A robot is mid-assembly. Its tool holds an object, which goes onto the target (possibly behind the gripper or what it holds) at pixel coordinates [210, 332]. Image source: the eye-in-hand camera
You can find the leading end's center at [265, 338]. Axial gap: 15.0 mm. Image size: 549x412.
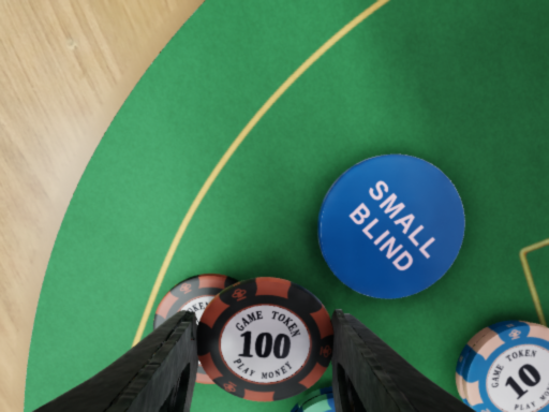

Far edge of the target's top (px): [200, 384]
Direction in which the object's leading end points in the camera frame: [-0.01, -0.24, 0.97]
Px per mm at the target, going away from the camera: 2.7
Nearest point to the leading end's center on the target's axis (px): [200, 359]
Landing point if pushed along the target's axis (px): [266, 313]

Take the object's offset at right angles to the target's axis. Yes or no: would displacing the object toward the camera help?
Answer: No

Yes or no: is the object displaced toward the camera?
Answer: Yes

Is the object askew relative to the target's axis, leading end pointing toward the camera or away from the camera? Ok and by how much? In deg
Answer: 6 degrees toward
